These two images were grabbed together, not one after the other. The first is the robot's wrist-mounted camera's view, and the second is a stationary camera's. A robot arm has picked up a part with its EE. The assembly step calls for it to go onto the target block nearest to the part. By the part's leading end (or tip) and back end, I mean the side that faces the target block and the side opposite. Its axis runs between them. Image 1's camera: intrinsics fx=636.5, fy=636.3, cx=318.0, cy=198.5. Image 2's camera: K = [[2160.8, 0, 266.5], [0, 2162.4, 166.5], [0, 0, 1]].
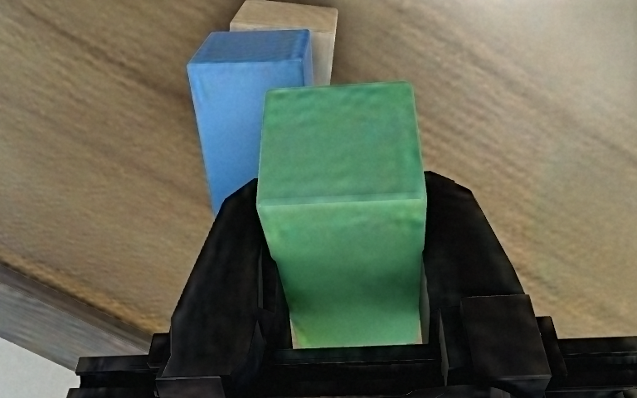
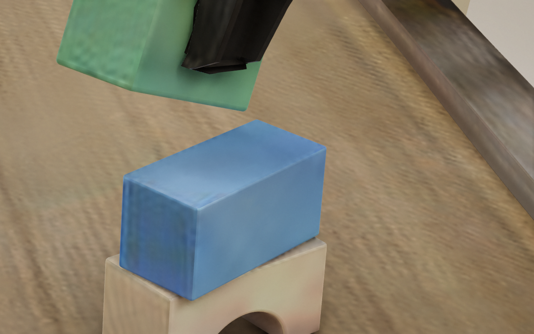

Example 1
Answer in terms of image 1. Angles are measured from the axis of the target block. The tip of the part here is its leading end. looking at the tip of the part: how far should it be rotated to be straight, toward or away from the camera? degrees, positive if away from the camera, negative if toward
+22.2°
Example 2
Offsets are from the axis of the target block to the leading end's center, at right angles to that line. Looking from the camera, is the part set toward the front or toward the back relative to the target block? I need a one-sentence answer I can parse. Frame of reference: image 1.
It is set toward the front.
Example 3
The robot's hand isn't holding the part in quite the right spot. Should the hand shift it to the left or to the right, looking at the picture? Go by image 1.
It should shift it to the left.
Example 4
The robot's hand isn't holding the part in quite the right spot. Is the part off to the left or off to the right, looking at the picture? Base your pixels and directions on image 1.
It's off to the right.
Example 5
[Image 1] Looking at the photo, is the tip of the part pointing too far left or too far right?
It's pointing too far left.
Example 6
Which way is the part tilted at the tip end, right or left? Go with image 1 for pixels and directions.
Left
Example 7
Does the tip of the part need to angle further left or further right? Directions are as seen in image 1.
Further right
